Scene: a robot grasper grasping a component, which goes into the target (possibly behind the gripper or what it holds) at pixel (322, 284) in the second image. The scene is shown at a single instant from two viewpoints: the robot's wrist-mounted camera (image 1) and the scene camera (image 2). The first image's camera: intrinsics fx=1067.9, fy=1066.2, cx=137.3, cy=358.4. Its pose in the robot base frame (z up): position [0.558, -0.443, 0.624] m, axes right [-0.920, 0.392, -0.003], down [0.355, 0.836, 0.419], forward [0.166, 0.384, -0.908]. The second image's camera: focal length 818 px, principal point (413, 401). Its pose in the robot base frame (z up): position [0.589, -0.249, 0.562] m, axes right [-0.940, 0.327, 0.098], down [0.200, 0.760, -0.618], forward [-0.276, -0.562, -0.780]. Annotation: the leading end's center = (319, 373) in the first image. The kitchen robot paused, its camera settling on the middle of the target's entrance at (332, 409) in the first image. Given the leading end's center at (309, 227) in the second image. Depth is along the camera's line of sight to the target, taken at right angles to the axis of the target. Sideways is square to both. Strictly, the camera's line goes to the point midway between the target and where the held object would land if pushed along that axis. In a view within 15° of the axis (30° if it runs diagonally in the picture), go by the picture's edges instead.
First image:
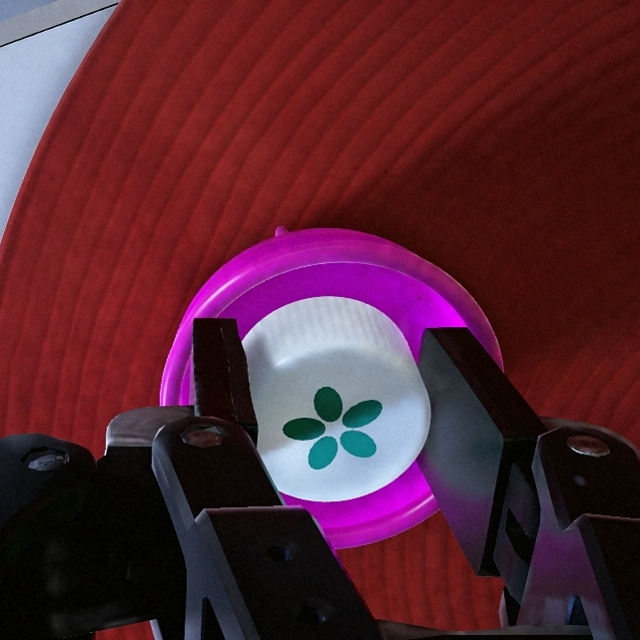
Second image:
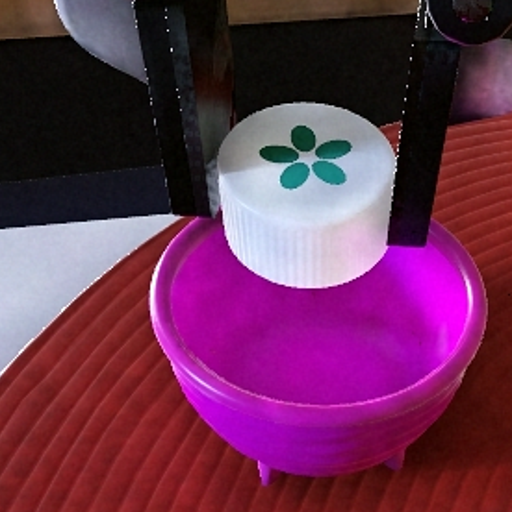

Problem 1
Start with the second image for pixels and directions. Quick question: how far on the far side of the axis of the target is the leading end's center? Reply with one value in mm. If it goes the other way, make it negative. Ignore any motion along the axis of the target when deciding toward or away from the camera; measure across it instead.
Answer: 10
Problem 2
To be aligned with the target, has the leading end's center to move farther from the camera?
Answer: No
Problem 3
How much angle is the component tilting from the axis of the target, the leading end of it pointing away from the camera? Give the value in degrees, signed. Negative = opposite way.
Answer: 6
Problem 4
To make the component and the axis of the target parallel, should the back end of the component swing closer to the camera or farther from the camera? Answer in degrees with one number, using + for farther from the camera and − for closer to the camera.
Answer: 6
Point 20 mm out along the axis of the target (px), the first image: (353, 469)
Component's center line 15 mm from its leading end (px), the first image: (334, 425)
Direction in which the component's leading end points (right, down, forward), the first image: [0.00, -0.51, 0.86]
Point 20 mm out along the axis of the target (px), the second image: (323, 192)
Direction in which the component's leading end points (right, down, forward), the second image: [-0.09, 0.53, 0.84]
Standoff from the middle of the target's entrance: 5 mm
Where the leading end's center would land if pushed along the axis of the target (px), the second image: (309, 248)
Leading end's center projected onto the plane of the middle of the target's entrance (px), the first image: (315, 361)
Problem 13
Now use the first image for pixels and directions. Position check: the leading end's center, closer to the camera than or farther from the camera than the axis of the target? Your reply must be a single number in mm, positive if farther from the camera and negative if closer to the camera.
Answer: -10
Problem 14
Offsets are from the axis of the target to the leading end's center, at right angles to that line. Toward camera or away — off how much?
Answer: 10 mm toward the camera.
